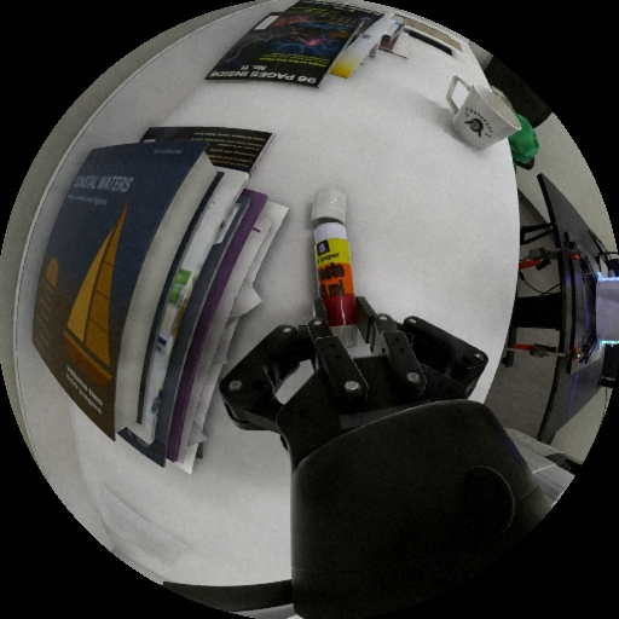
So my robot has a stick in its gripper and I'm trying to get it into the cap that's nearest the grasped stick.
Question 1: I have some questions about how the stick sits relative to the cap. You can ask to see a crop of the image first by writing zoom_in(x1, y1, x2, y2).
zoom_in(280, 180, 420, 320)
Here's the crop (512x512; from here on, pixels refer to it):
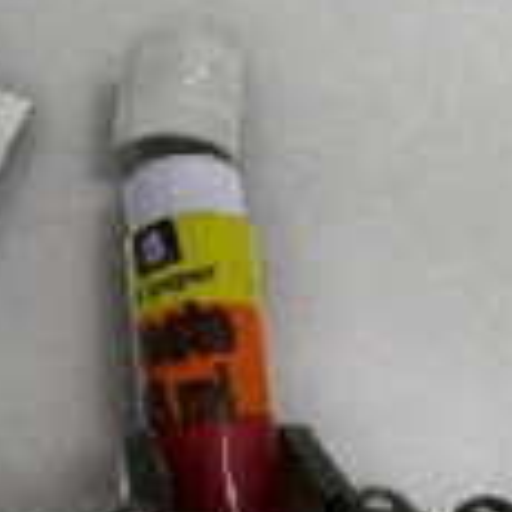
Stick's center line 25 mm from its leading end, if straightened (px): [173, 274]
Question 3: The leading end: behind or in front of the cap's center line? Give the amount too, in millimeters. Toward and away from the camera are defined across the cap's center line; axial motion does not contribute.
Hard to tell from this view: somewhere between 10 mm in front and 1 mm behind. A closer look or another angle would help.
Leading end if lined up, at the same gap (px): [172, 175]
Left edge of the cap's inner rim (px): [117, 155]
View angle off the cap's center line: 66 deg
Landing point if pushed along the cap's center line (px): [182, 160]
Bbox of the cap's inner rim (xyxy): [117, 136, 231, 181]
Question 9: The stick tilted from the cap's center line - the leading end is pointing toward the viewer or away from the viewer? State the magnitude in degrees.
Away, 3 deg
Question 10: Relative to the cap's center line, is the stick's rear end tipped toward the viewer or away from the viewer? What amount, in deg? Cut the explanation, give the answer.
Toward, 3 deg
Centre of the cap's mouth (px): [174, 159]
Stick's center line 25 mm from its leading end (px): [192, 272]
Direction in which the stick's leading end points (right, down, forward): [-0.08, -0.99, 0.07]
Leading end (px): [181, 175]
